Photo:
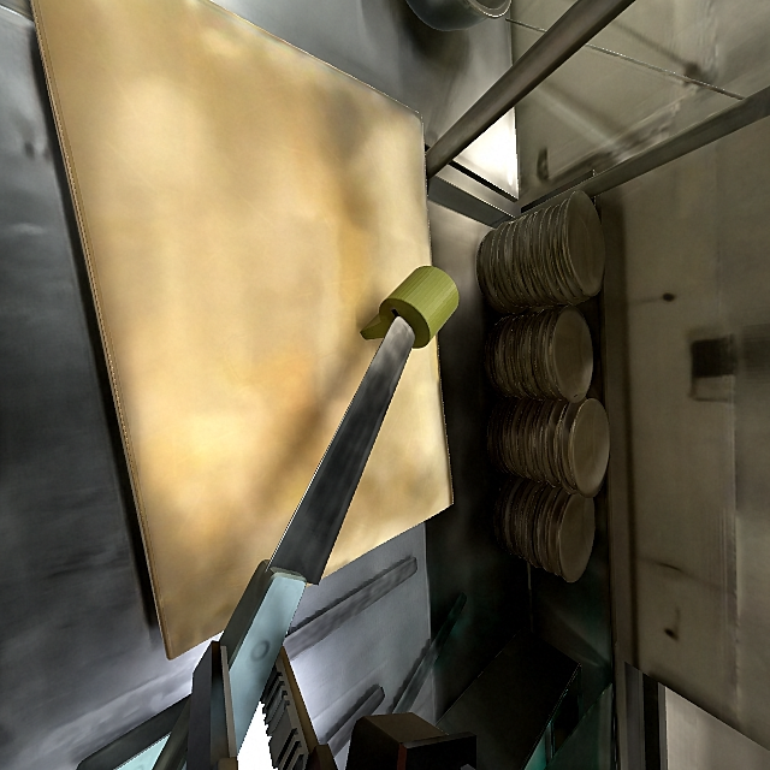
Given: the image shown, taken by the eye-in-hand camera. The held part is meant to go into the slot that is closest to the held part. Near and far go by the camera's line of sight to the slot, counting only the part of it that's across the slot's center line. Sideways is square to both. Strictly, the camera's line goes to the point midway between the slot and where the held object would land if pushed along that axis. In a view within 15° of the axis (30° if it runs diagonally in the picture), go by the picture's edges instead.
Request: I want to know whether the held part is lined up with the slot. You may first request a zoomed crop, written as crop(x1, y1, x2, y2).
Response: crop(270, 260, 460, 450)
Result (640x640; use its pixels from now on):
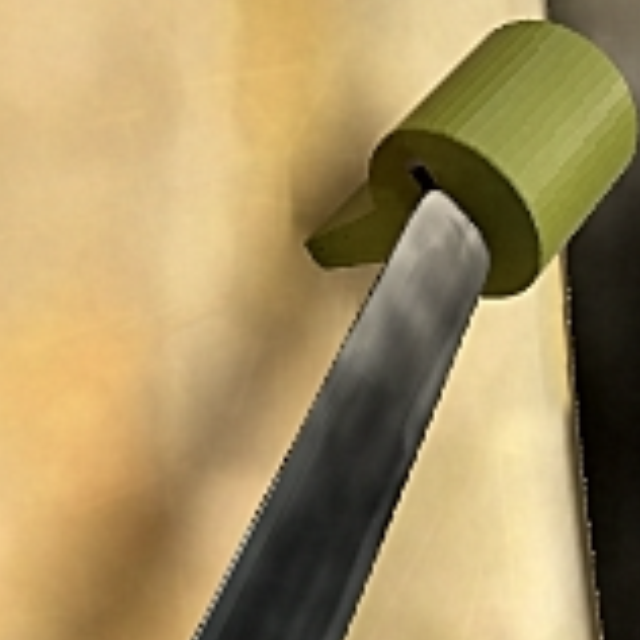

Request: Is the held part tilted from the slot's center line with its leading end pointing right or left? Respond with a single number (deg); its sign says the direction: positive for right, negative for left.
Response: -14

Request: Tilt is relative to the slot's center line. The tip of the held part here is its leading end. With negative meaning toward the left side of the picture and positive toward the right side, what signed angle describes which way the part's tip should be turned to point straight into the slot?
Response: +14°

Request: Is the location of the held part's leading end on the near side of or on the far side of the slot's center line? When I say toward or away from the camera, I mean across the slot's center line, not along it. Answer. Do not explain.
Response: near side
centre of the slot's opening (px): [451, 220]
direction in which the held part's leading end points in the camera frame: [0.36, -0.83, 0.43]
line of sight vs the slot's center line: 53°
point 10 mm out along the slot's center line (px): [427, 246]
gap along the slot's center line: 3.1 mm
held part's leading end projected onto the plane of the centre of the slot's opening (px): [470, 207]
